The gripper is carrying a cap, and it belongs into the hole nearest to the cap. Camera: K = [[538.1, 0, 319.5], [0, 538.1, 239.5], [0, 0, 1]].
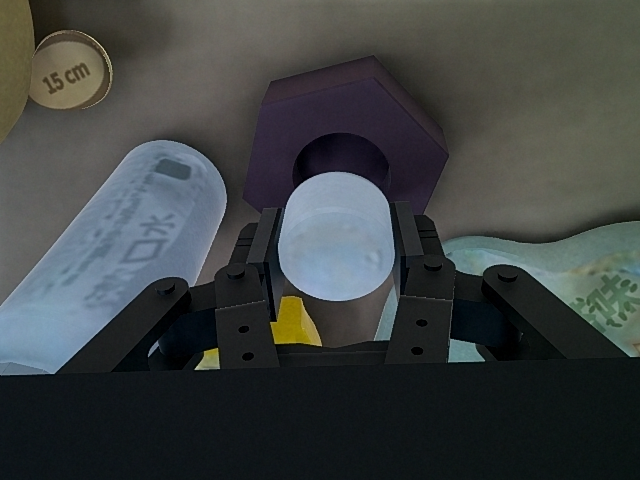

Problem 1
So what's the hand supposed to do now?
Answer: Shift the cap 1.8 mm toward the viewer. Then guide it straight in.
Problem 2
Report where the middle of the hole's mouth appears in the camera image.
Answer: (341,178)
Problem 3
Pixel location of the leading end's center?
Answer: (337,217)
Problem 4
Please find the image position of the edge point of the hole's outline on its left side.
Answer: (291,174)
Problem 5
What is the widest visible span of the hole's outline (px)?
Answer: 98
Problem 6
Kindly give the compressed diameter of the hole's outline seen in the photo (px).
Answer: 87
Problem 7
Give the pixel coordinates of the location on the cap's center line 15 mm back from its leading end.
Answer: (336,241)
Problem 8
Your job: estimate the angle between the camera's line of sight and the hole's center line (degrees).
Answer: 29
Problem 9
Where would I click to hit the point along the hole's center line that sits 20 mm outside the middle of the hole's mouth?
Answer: (339,205)
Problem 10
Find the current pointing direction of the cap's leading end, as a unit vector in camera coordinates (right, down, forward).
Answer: [0.06, -0.58, 0.81]
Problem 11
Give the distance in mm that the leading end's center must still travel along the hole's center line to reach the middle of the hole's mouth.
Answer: 24.8 mm
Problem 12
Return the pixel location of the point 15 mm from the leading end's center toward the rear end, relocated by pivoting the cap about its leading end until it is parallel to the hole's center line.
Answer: (335,241)
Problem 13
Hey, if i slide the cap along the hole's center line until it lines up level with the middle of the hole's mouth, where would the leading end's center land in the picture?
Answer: (340,182)
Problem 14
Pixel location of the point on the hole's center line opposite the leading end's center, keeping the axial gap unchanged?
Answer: (338,212)
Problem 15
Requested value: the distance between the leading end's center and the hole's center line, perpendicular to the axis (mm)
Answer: 1.8
